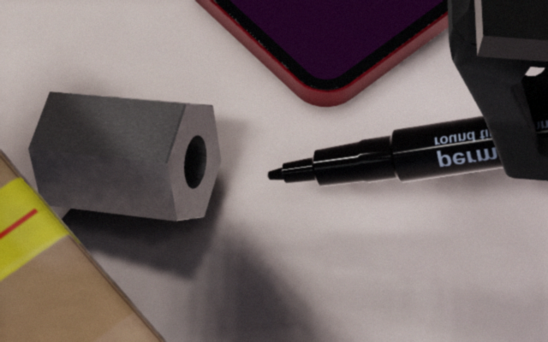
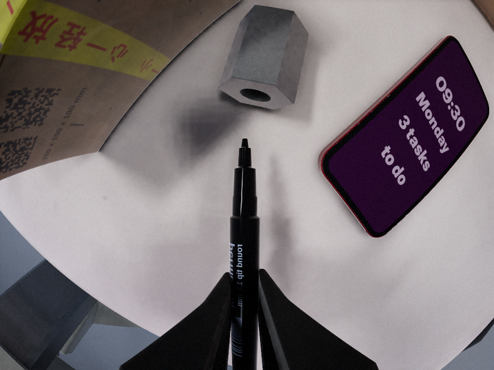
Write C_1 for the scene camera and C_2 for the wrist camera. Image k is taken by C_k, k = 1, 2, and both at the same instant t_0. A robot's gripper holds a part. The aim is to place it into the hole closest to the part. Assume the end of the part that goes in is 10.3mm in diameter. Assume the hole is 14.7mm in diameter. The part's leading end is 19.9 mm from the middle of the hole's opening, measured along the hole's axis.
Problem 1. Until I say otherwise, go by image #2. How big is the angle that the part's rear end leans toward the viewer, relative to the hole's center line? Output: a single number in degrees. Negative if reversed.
5
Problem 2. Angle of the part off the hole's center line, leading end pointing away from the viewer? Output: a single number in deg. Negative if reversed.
5
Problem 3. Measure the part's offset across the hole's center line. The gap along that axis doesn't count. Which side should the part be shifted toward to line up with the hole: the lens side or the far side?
the lens side
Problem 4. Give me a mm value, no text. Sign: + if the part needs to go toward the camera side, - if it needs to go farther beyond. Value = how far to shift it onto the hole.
3.6
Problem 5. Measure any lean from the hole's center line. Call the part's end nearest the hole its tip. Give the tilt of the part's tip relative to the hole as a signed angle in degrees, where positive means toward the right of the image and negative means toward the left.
-14°
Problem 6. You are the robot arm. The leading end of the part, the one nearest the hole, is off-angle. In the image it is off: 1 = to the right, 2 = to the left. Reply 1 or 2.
2
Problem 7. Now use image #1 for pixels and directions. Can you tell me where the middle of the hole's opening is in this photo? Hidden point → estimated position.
(195, 162)
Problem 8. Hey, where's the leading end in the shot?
(266, 176)
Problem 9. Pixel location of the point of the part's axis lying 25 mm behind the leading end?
(354, 162)
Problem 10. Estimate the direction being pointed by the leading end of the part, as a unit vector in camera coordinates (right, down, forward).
[-0.95, 0.15, 0.28]
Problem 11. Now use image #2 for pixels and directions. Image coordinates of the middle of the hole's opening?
(255, 95)
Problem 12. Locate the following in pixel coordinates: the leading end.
(244, 137)
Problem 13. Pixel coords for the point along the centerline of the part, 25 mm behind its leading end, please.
(244, 190)
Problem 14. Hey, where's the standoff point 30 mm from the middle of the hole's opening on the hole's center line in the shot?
(239, 157)
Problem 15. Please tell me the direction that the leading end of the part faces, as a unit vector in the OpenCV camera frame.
[0.00, -1.00, 0.03]
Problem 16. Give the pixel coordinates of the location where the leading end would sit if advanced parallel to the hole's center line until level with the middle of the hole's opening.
(255, 97)
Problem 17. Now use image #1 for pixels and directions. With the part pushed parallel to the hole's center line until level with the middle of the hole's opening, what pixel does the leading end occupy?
(199, 169)
